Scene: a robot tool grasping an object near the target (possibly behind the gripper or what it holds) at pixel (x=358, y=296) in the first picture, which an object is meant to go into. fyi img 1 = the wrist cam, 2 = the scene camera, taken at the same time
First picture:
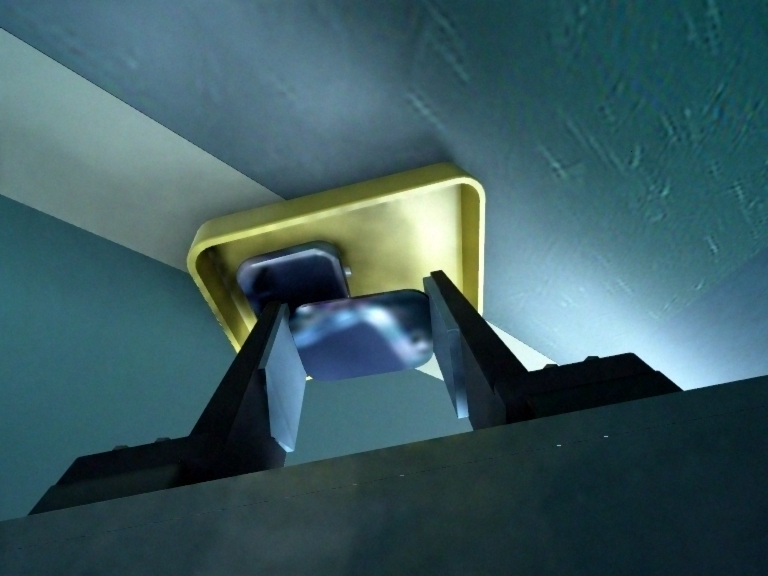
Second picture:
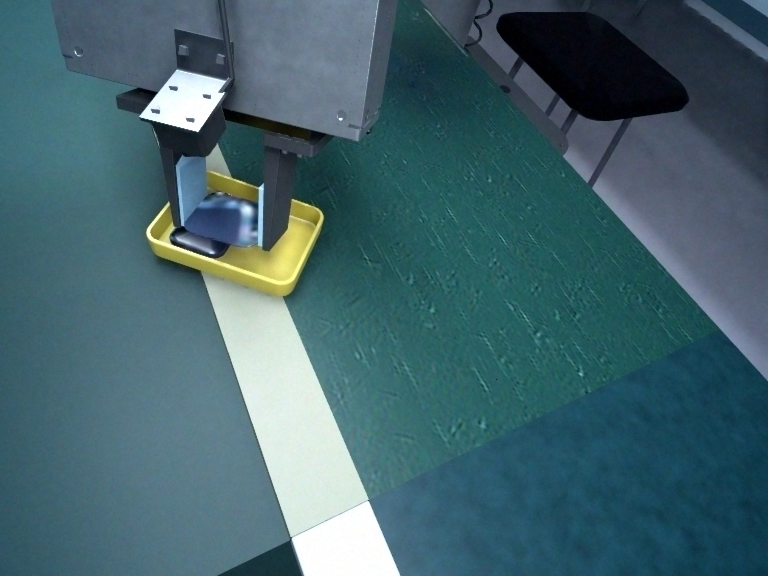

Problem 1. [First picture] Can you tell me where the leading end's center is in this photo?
[364, 336]
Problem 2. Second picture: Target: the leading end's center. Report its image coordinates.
[231, 220]
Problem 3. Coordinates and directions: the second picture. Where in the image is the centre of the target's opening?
[240, 223]
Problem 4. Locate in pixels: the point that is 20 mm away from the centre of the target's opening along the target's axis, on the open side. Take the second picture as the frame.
[239, 200]
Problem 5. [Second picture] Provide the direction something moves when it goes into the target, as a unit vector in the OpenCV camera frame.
[-0.22, 0.57, 0.79]
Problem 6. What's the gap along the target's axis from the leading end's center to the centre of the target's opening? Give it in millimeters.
10.5 mm
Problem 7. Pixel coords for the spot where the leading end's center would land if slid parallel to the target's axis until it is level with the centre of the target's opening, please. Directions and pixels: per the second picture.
[232, 231]
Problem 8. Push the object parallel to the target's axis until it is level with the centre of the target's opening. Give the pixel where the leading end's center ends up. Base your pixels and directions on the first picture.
[359, 315]
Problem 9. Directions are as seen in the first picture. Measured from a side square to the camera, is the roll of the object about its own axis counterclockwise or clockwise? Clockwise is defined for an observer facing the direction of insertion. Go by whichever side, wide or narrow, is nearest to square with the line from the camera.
Counterclockwise
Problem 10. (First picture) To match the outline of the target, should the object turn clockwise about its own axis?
No
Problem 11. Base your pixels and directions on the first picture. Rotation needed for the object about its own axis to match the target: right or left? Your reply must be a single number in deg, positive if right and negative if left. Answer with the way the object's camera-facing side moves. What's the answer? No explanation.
-2
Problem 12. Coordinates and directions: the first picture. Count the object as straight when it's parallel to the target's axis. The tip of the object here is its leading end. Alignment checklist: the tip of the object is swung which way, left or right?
right
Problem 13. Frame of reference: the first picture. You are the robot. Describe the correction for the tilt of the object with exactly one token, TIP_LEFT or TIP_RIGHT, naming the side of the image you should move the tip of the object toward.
TIP_LEFT
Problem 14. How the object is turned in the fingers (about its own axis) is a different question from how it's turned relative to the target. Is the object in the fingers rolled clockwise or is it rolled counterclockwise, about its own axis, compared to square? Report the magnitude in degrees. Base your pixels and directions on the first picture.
Clockwise, 2°
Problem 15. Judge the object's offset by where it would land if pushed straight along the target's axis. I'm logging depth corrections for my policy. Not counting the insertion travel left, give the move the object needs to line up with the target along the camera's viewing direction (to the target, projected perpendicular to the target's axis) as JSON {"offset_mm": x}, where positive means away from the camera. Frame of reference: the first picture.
{"offset_mm": -8.9}
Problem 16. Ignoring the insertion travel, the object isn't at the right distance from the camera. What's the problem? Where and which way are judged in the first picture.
It's too far from the camera.
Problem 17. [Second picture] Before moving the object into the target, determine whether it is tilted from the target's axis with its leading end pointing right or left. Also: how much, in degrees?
Right, 7°
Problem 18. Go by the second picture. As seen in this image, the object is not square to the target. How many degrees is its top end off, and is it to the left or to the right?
7 degrees, to the left
